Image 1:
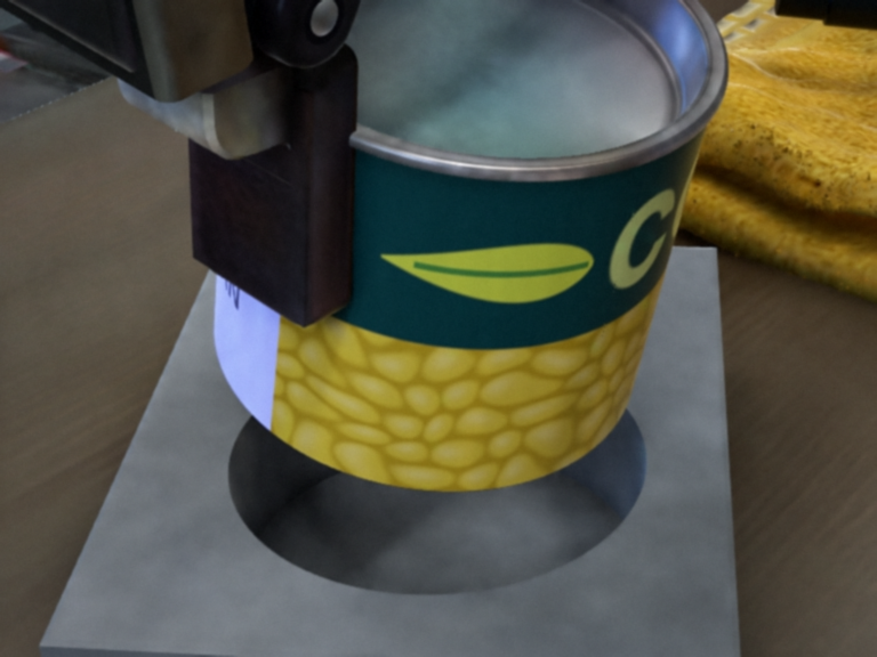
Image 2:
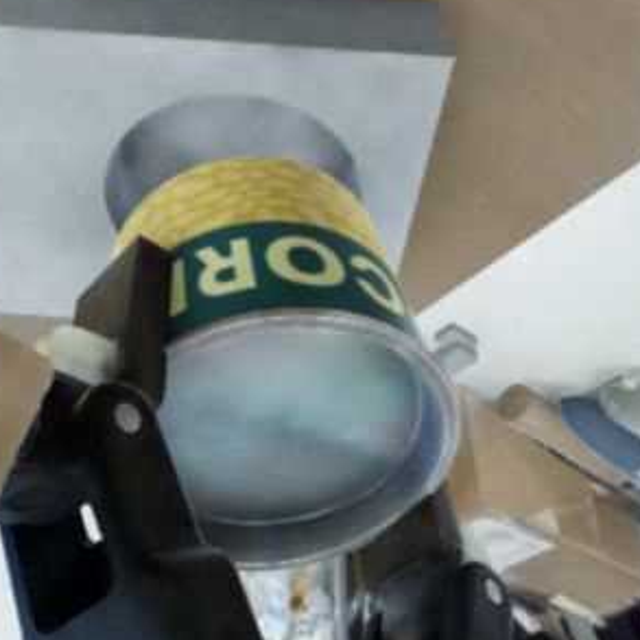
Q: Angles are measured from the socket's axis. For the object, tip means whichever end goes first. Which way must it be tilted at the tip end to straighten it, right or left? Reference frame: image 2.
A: right

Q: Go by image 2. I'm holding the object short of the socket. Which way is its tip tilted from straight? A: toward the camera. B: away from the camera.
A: B

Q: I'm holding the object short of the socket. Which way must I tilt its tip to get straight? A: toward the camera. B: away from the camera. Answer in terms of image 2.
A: A

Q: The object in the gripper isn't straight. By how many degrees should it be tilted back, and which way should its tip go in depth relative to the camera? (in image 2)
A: 10°, tip toward the camera

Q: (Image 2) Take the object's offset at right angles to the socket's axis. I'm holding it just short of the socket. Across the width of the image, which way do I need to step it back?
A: To the left.

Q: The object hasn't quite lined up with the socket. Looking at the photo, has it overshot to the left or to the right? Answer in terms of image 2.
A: It has overshot to the right.
